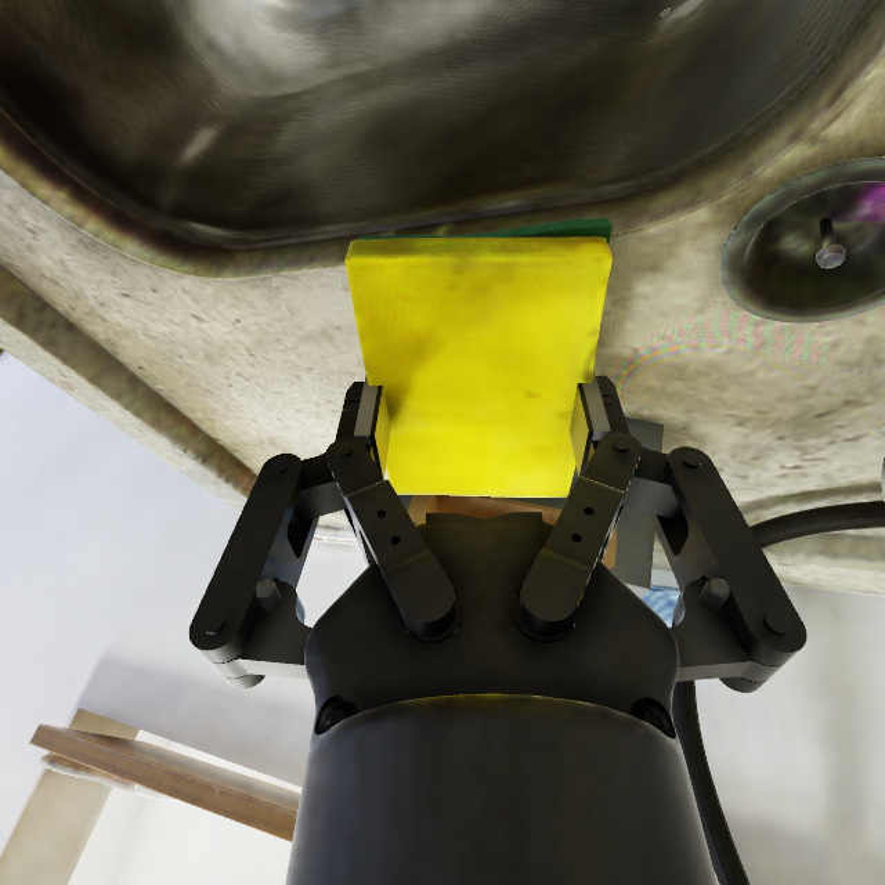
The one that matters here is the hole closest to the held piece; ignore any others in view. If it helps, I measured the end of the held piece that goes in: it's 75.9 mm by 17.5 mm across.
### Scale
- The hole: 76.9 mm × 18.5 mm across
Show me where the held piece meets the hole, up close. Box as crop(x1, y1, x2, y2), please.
crop(280, 190, 720, 630)
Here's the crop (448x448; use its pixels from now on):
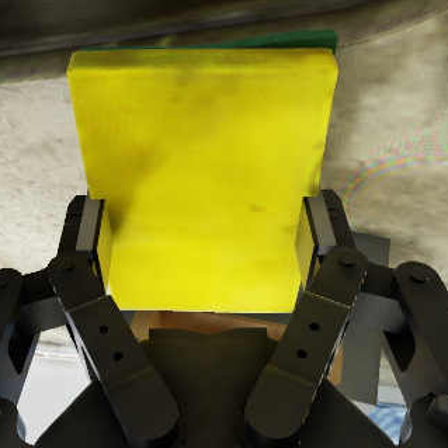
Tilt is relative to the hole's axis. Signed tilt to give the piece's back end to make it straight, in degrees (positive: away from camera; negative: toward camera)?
-13°
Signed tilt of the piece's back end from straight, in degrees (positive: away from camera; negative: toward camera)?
+13°
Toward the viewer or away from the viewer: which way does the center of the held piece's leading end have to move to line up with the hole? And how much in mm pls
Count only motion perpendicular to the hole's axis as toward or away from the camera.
toward, 10.1 mm
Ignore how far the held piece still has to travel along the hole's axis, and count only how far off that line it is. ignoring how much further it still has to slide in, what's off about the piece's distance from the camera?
it's too far
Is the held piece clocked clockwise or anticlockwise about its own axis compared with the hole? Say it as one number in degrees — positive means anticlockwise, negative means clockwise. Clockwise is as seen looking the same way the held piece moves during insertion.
13
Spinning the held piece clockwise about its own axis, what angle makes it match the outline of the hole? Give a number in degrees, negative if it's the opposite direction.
13
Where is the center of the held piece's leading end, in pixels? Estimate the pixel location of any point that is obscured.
[202, 298]
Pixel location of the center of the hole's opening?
[234, 337]
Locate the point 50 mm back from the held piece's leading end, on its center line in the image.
[202, 211]
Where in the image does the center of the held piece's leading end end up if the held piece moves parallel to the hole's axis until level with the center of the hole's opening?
[202, 314]
